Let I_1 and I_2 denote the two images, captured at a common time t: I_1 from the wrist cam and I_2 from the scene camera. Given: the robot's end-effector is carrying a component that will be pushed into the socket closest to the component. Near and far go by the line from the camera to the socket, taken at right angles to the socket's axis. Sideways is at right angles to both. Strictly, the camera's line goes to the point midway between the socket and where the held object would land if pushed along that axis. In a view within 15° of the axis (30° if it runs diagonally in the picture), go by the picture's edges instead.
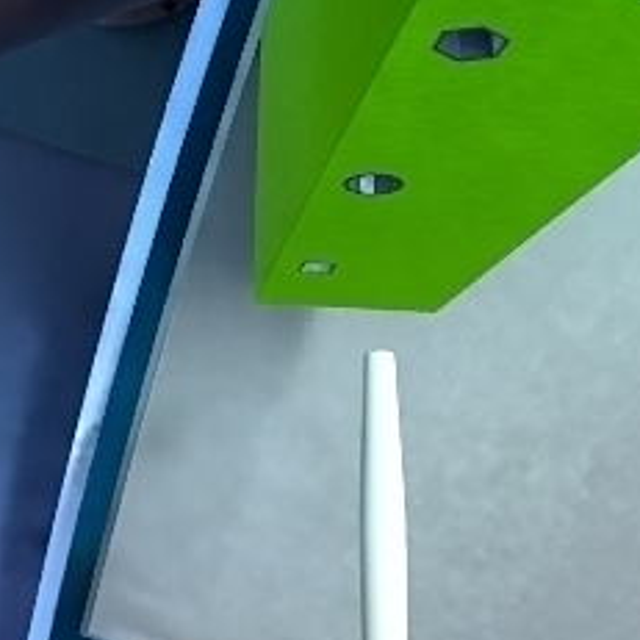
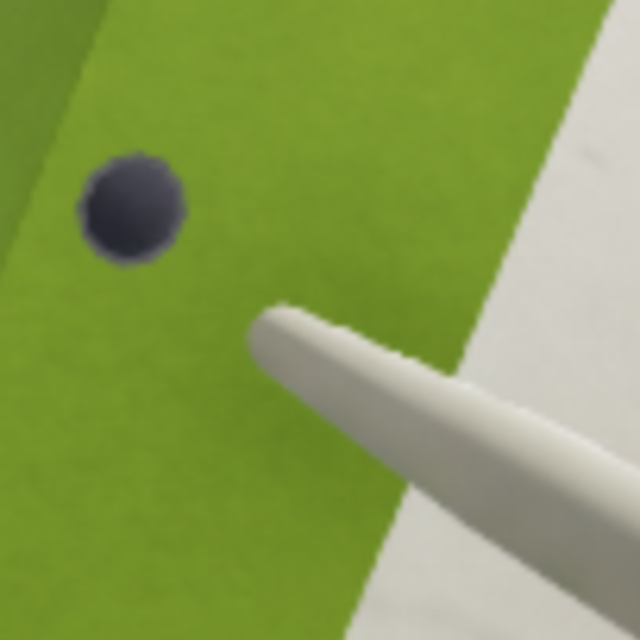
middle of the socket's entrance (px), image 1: (373,184)
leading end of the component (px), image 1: (378,349)
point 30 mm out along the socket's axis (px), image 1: (374,462)
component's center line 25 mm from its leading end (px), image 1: (383,585)
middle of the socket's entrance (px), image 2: (132,209)
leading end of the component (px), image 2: (275,336)
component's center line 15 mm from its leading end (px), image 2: (459,445)
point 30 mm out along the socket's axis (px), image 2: (424,325)
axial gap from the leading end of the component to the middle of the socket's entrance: 17.6 mm
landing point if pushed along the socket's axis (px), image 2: (130,266)
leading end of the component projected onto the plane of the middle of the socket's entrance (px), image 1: (378,194)

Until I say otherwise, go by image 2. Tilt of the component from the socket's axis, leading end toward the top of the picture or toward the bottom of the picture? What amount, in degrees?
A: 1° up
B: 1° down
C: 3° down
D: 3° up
D

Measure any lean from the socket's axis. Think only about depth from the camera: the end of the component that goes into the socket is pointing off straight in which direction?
Toward the camera

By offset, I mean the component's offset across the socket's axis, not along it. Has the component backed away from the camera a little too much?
Yes

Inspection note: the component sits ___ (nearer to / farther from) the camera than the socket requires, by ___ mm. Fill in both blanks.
Farther from, 1.4 mm

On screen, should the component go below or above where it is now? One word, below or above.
above

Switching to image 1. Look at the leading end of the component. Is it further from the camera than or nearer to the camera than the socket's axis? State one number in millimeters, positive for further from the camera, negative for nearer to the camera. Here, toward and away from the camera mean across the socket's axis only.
+3.3

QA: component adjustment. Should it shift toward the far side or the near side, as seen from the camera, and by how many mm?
Near side, 3.3 mm
